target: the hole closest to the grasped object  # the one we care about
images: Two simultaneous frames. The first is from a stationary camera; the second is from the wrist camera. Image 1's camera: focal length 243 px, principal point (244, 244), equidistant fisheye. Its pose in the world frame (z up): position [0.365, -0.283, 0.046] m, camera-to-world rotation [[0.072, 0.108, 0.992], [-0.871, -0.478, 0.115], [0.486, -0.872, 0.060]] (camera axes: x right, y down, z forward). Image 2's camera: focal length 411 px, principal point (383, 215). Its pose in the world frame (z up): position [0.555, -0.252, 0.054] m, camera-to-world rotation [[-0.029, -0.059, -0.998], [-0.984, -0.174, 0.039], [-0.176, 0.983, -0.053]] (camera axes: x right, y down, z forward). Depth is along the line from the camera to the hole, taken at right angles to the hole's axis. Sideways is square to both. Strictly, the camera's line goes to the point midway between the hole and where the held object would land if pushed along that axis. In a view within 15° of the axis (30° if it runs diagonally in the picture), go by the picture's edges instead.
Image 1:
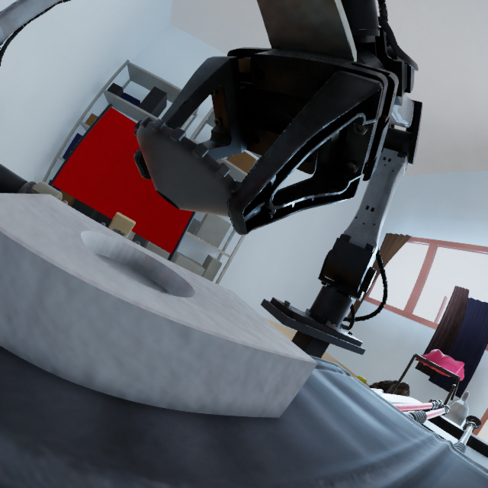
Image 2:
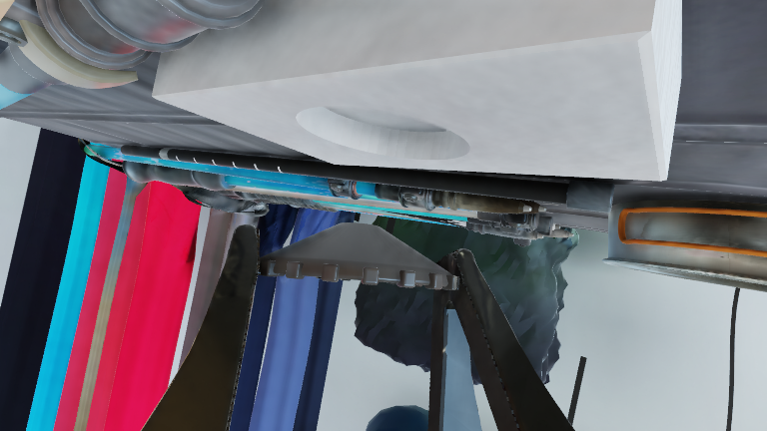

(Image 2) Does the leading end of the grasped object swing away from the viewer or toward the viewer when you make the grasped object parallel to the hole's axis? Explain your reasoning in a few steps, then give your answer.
If it were straight, the grasped object would be seen about 89° from end-on
It's seen about 83° from end-on
Its rear end leans 89 - 83 = 6° toward the viewer, so its leading end points away from the viewer
=> toward
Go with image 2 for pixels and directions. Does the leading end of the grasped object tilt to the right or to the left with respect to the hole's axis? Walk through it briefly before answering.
Leading end at (359, 225)
10 mm back along its center line: (356, 263)
If it were straight, that would be at (353, 262)
The difference has a component of 3.5 px to the right
At about 3.77 px/mm, that's 3.5 / 3.77 = 0.9 mm
Its rear end leans asin(0.9 / 10) = 5° that way, so its leading end points to the left
=> left
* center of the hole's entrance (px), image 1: (139, 262)
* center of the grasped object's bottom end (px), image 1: (167, 200)
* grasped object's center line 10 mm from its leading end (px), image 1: (184, 178)
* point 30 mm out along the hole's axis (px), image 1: (179, 189)
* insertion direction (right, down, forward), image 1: [-0.49, 0.87, -0.06]
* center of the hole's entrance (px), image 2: (383, 137)
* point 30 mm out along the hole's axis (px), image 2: (363, 246)
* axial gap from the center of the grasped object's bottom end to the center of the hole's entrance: 24.7 mm
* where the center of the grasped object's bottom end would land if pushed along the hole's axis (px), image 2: (375, 136)
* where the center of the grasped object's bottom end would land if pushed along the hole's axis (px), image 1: (135, 259)
